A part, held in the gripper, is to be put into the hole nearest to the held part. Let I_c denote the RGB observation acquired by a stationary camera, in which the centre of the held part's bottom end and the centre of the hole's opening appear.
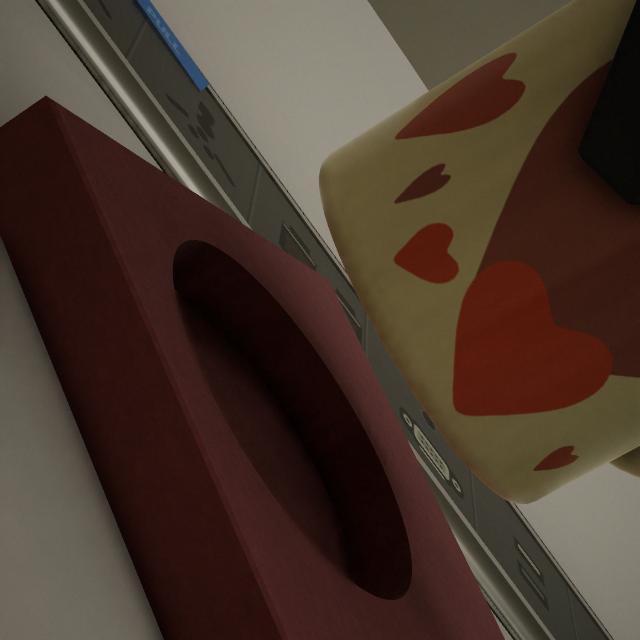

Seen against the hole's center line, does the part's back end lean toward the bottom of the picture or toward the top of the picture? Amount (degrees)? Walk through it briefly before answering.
Leading end at [420, 333]
30 mm back along its center line: [550, 258]
If it were straight, that would be at [548, 254]
The difference has a component of 4.3 px toward the bottom of the picture
At about 5.11 px/mm, that's 4.3 / 5.11 = 0.8 mm
Its back end leans asin(0.8 / 30) = 2° that way, so its leading end points toward the top of the picture
So: Down, 2°

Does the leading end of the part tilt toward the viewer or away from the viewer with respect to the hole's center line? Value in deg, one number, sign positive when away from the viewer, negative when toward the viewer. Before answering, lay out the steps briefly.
Leading end at [420, 333]
30 mm back along its center line: [550, 258]
If it were straight, that would be at [548, 254]
The difference has a component of 0.2 px away from the viewer
At about 0.62 px/mm, that's 0.2 / 0.62 = 0.3 mm
Its back end leans asin(0.3 / 30) = 1° that way, so its leading end points toward the viewer
So: -1

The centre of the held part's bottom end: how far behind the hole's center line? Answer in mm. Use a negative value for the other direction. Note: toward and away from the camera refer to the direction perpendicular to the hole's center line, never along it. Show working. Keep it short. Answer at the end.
Leading end at [420, 333], hole at [297, 416]
Gap along the axis ≈ 26.8 mm
Pushed straight in, it lands at [310, 401]
Its miss has a component of 18.7 px away from the viewer
Scale that way ≈ 1.36 px/mm
Offset = 18.7 / 1.36 = 13.7 mm
So: 13.7

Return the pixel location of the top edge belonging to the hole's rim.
[189, 240]

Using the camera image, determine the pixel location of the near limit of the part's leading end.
[385, 354]

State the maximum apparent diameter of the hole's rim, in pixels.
416 px

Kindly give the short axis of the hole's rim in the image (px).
115 px

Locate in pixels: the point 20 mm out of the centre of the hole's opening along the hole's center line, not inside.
[381, 363]

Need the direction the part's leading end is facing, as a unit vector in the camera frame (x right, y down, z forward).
[-0.84, 0.49, 0.23]

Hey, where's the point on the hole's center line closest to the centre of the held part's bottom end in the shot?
[410, 345]
